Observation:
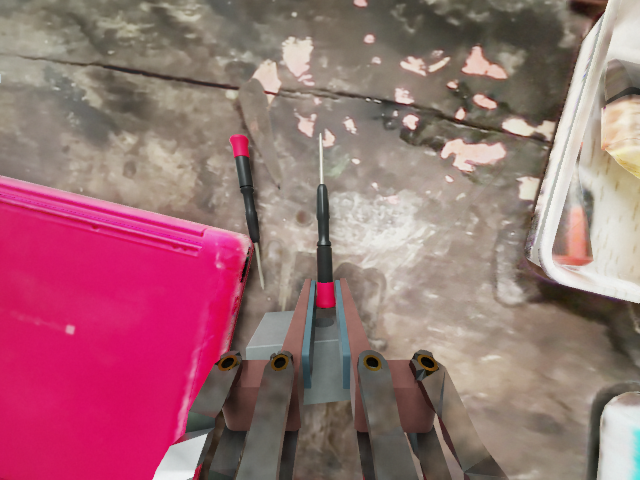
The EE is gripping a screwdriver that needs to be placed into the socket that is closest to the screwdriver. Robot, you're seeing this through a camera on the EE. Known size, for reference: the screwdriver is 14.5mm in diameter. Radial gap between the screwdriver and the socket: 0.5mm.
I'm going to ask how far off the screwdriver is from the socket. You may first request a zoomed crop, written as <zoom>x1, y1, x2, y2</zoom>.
<zoom>260, 190, 400, 330</zoom>
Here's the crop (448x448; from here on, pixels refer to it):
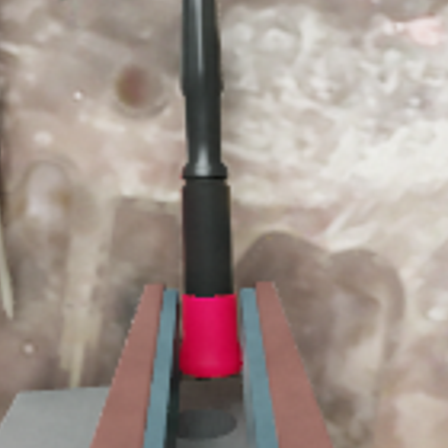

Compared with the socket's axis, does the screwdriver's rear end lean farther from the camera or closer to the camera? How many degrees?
4° farther

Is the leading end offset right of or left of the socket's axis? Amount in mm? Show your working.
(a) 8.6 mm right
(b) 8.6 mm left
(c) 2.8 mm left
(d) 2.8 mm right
Leading end at [211, 367], socket at [200, 423]
Gap along the axis ≈ 11.8 mm
Pushed straight in, it lands at [213, 422]
Its miss has a component of 12.8 px right
Scale that way ≈ 4.65 px/mm
Offset = 12.8 / 4.65 = 2.8 mm
Answer: d

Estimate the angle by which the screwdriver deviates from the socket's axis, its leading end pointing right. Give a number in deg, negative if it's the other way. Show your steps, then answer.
Leading end at [211, 367]
50 mm back along its center line: [203, 137]
If it were straight, that would be at [201, 135]
The difference has a component of 2.1 px right
At about 4.58 px/mm, that's 2.1 / 4.58 = 0.5 mm
Its rear end leans asin(0.5 / 50) = 1° that way, so its leading end points left
Answer: -1

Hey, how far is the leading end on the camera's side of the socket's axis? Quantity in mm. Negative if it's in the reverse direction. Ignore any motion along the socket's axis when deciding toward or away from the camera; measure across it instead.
-0.1

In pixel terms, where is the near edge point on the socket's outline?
[201, 440]

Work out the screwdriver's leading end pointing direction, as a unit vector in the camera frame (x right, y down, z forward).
[0.03, 1.00, -0.07]

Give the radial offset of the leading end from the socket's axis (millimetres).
2.8
